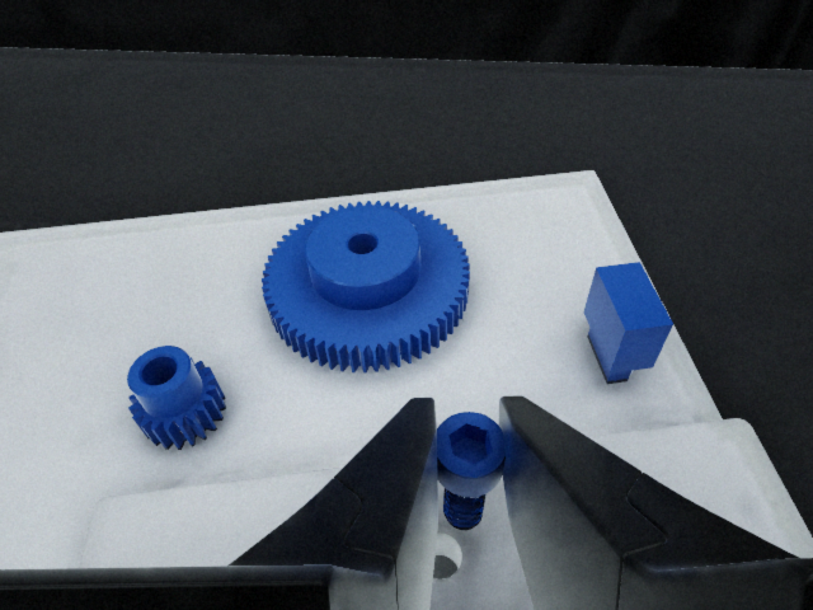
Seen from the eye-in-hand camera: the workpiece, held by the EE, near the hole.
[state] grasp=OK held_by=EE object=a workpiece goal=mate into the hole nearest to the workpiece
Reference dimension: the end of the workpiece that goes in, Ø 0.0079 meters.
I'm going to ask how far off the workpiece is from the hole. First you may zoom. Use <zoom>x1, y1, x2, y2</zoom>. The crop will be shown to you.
<zoom>360, 390, 580, 610</zoom>
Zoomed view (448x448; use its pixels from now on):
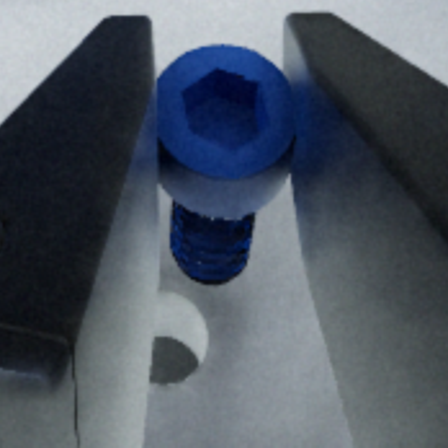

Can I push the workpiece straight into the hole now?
No. Move the workpiece 4.3 mm left and 6.5 mm toward the camera. Then guide it straight in.
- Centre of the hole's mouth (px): (162, 336)
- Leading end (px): (209, 245)
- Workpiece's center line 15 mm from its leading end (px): (217, 177)
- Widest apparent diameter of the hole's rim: 93 px
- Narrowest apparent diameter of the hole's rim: 88 px
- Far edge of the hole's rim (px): (164, 291)
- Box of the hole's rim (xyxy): [118, 291, 206, 384]
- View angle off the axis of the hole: 18°
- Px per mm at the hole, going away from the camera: 10.2
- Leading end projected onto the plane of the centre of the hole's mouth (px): (207, 275)
